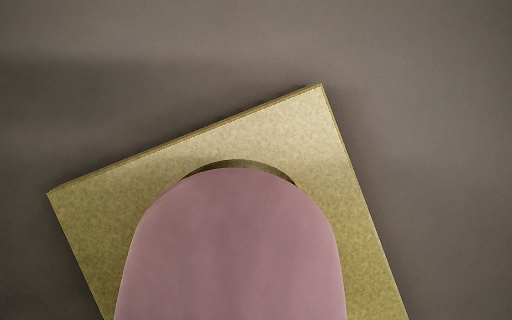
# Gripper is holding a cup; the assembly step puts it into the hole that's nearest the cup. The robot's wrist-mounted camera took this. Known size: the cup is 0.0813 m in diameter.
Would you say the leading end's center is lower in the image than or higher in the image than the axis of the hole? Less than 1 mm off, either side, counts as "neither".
Higher
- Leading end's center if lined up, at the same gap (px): (245, 274)
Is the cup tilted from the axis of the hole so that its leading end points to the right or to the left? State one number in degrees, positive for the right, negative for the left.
6
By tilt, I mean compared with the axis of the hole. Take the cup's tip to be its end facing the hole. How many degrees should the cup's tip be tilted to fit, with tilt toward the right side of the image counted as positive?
-6°
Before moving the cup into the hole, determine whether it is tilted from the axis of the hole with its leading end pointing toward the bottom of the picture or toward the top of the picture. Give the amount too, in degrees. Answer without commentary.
13° up
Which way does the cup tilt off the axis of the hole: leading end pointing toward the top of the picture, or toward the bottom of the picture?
Up
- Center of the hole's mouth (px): (236, 246)
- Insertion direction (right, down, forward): [-0.11, -0.10, 0.99]
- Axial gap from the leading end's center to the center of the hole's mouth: 44 mm
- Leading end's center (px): (234, 263)
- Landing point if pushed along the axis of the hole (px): (227, 236)
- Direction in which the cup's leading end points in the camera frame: [-0.01, -0.32, 0.95]
